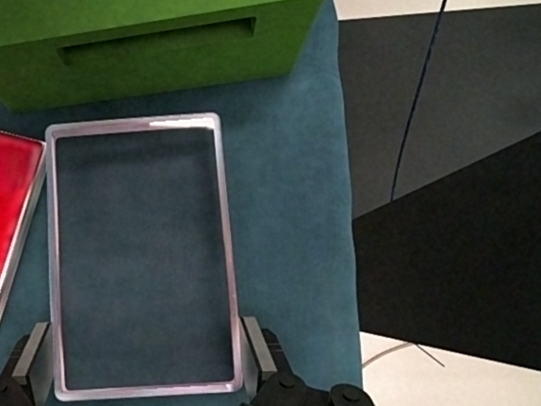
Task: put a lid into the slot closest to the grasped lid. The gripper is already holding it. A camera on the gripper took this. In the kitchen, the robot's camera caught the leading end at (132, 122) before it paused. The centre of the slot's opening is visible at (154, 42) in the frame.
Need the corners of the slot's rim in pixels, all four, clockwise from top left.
(54, 48), (257, 15), (252, 37), (64, 66)
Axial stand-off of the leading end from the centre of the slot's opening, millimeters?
22.5 mm
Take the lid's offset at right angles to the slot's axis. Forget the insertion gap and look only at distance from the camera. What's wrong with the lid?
Too far from the camera.
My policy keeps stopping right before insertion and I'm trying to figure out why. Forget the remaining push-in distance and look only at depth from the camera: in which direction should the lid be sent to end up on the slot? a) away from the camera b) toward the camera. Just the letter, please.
b
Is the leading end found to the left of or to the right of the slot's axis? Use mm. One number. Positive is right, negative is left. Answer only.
-13.1
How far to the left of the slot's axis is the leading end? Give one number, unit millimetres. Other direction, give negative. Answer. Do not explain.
+13.1
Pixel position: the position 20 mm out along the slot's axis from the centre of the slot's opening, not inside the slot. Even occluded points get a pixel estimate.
(158, 87)
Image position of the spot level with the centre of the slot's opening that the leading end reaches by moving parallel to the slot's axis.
(128, 79)
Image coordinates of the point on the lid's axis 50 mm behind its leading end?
(138, 225)
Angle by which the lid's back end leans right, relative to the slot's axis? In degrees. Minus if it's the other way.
-1
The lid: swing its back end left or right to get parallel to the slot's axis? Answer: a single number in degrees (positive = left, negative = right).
-1
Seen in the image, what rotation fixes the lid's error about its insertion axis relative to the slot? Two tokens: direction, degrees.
anticlockwise 4
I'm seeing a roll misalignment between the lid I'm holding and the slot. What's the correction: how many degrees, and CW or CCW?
4° CCW
